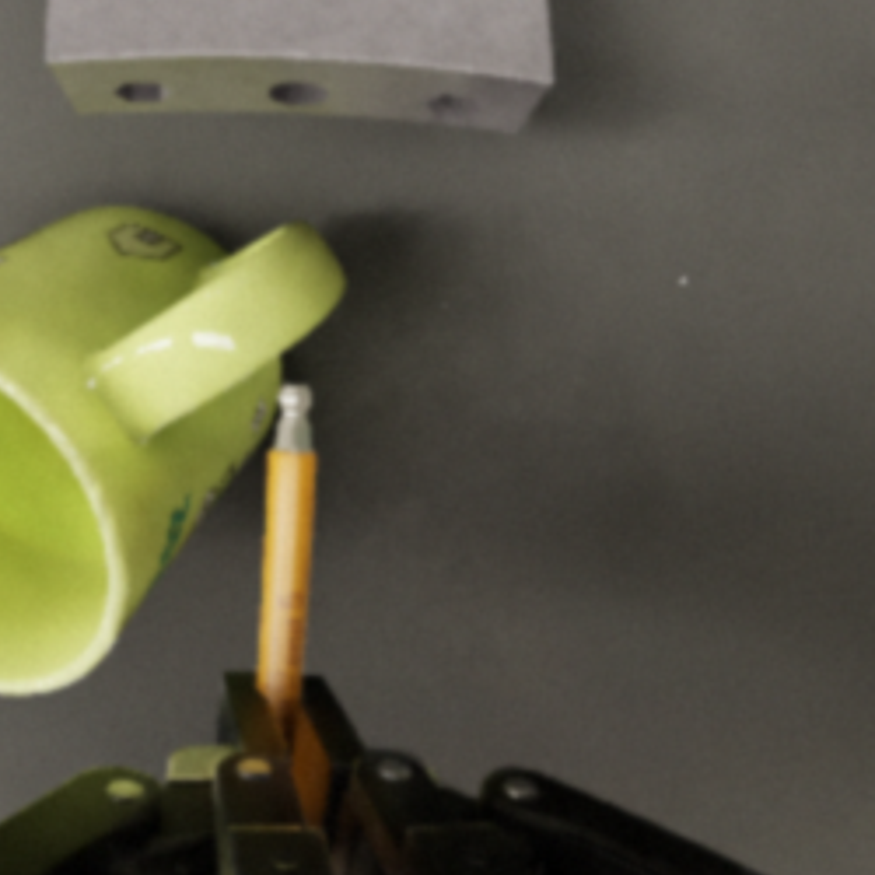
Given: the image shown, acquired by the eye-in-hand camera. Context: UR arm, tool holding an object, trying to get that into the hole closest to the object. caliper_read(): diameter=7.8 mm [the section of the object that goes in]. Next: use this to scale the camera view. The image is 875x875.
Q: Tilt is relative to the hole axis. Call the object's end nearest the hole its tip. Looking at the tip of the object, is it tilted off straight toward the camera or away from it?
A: Toward
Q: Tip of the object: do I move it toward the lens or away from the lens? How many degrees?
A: Away from the lens, 5.8°
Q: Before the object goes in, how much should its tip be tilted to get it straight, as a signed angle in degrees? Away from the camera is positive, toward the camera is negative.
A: +5.8°
